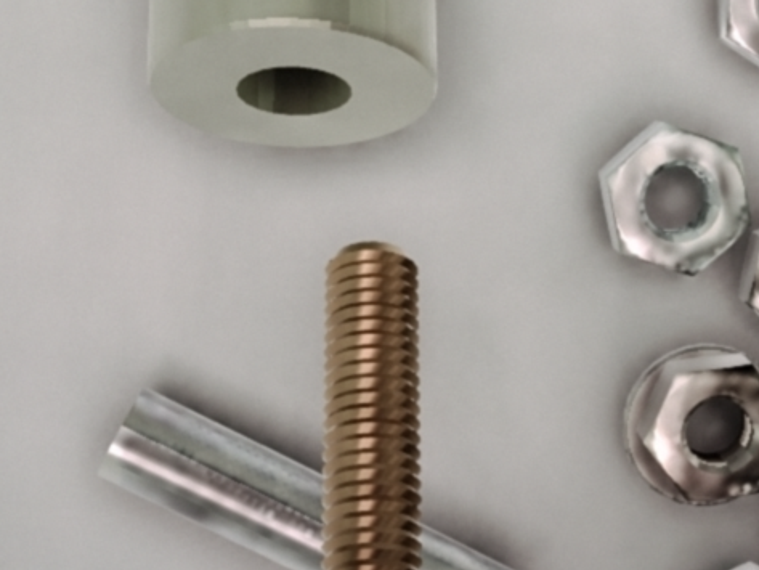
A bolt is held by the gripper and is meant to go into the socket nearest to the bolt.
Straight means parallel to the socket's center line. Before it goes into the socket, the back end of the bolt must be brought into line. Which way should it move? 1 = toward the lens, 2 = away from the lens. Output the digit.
2
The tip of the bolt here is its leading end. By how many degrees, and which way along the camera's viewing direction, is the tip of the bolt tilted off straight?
9° away from the camera
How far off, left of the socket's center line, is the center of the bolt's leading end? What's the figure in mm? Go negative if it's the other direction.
-6.6
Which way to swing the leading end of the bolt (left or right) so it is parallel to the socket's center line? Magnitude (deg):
Left, 1 deg
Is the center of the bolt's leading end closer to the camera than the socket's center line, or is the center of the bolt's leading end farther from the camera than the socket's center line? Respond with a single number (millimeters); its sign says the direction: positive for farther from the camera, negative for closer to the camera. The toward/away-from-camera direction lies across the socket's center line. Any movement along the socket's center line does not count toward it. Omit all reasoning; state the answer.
-3.3
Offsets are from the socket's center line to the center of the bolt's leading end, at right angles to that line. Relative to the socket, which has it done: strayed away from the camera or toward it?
toward
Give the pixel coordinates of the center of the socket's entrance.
(294, 91)
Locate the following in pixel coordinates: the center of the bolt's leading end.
(371, 258)
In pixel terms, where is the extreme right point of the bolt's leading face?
(418, 259)
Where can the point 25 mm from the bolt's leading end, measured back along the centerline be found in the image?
(371, 548)
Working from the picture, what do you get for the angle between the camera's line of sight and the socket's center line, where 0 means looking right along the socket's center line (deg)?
65 deg
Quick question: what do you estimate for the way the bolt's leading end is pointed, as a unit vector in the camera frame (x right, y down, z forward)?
[-0.05, -0.90, 0.43]
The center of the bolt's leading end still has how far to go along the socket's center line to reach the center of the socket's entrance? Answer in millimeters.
16.7 mm
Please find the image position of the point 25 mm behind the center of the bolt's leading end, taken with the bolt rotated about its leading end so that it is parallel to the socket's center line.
(374, 558)
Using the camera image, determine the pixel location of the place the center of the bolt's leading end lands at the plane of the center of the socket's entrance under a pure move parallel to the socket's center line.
(370, 76)
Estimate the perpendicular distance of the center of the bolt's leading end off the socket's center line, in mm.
7.4 mm
